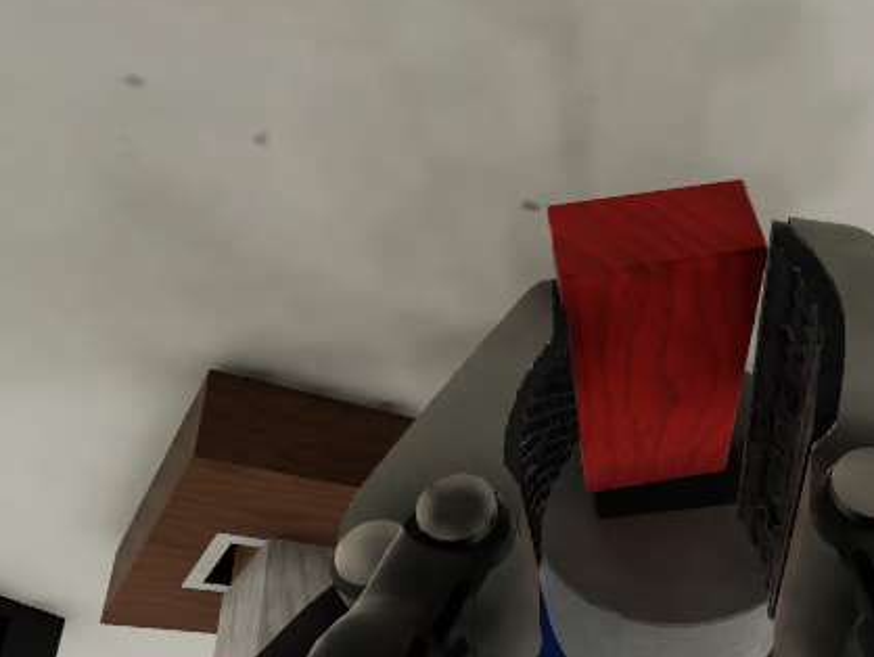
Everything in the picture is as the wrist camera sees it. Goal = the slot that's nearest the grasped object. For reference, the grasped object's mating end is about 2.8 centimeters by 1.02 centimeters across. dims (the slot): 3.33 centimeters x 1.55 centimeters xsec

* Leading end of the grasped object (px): (654, 471)
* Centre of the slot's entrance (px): (673, 475)
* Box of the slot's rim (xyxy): [587, 434, 762, 519]
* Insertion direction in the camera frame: [0.00, 0.55, 0.83]
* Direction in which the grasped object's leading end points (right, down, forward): [0.02, 0.56, 0.83]
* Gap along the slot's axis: 2.0 mm
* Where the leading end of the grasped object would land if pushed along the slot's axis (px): (654, 476)
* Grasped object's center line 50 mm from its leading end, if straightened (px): (660, 314)
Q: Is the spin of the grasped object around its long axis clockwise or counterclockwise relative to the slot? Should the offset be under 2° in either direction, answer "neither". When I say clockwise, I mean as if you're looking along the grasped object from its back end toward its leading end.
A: Counterclockwise
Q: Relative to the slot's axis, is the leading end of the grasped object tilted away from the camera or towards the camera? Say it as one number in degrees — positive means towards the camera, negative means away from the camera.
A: 1
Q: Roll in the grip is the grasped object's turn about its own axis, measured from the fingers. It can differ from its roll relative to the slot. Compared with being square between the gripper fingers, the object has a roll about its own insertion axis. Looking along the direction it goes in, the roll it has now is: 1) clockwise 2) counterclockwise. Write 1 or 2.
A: 2
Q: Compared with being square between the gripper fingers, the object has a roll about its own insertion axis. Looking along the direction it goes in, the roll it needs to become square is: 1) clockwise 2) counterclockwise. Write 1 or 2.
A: 1
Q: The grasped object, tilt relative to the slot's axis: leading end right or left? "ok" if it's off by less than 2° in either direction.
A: ok
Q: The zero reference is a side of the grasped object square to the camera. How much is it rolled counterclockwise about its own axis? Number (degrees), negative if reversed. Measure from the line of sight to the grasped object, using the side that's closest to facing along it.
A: 11
